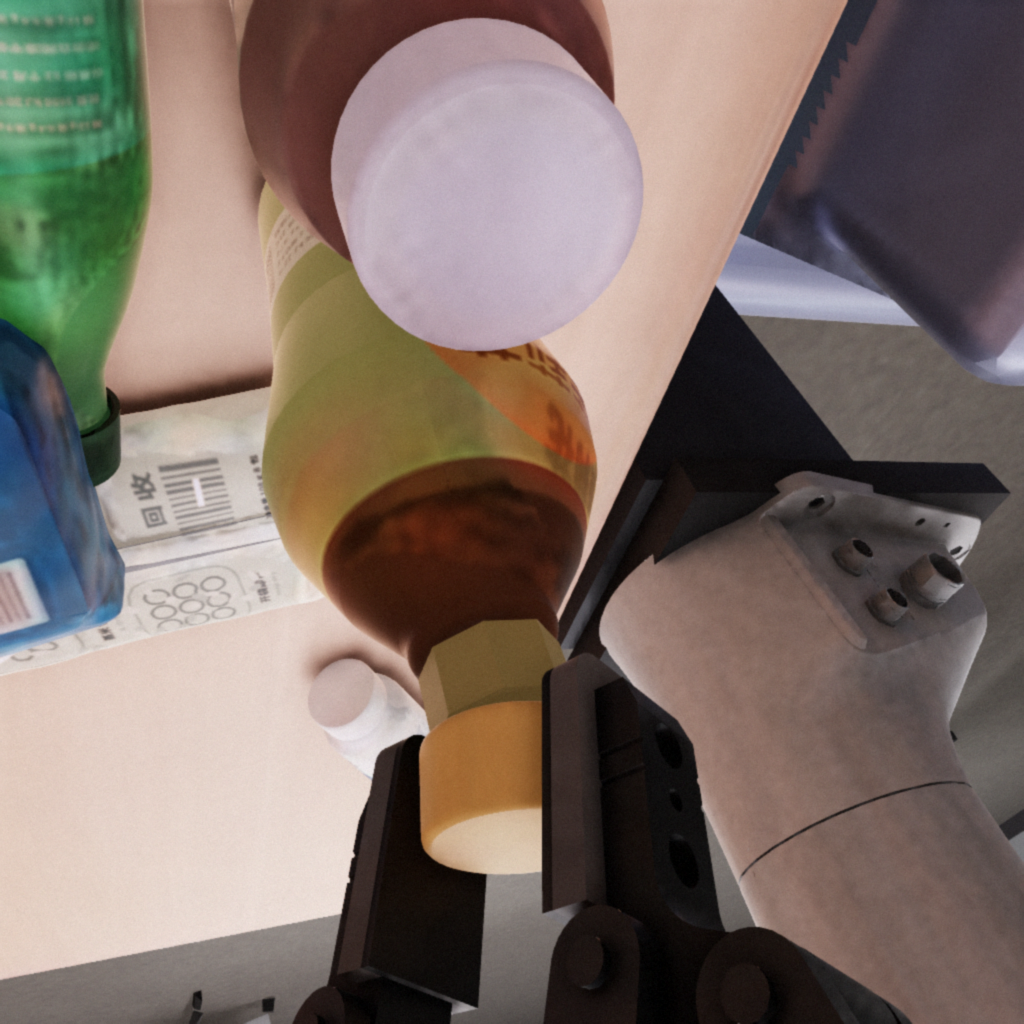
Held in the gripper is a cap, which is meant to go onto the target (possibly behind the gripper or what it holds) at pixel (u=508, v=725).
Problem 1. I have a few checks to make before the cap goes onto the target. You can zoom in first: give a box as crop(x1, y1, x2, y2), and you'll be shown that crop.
crop(310, 650, 590, 930)
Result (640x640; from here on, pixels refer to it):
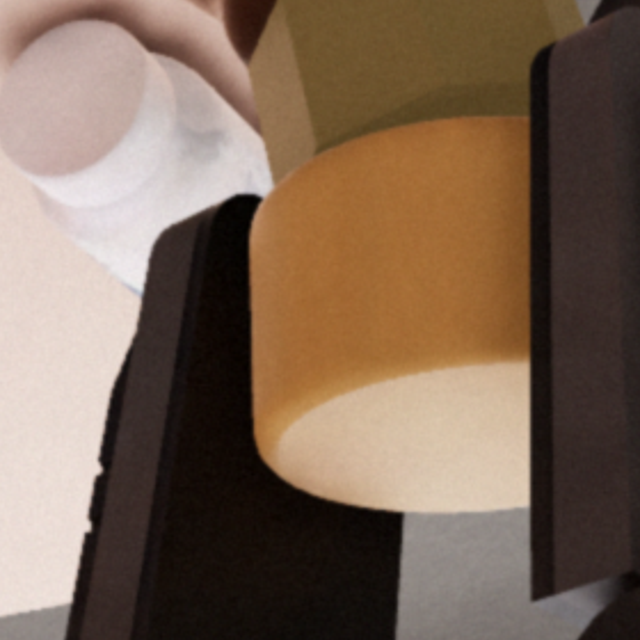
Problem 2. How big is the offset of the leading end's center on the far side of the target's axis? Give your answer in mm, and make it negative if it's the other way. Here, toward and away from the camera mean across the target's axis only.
-0.3
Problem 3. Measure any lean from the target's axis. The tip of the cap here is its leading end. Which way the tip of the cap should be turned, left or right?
It should be turned to the left.
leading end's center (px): (466, 213)
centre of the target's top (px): (453, 173)
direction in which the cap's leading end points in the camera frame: [-0.07, -0.75, 0.66]
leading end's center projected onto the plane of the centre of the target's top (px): (454, 170)
